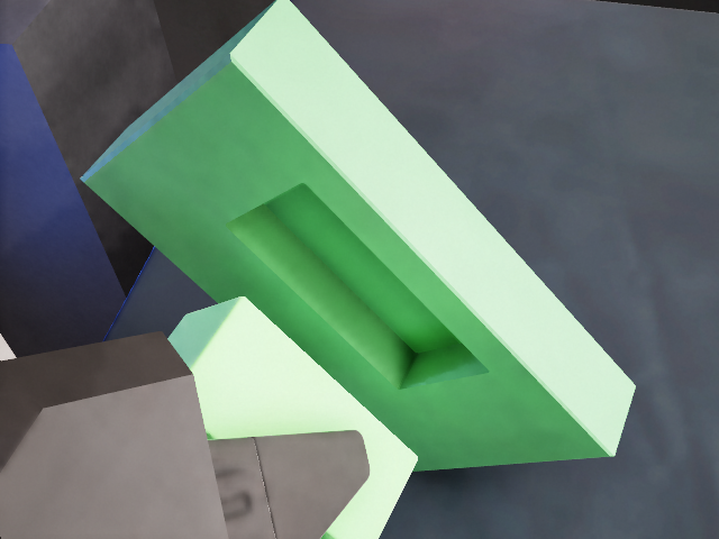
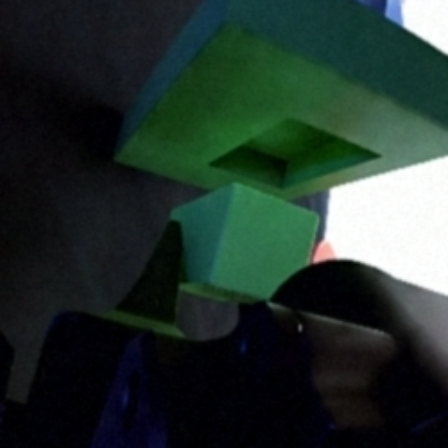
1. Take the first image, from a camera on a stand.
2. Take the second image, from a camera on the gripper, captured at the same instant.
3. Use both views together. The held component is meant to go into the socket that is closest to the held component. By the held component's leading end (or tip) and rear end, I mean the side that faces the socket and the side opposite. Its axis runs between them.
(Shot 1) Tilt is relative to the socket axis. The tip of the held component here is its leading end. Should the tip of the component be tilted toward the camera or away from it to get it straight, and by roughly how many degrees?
Away from the camera, 3°
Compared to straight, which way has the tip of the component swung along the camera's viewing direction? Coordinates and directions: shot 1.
Toward the camera
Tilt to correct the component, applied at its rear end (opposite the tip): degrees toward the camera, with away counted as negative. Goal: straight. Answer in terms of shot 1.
3°
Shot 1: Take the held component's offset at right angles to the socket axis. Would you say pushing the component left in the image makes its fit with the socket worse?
Yes
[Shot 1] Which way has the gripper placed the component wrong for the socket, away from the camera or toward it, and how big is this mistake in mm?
Away from the camera, 13 mm.
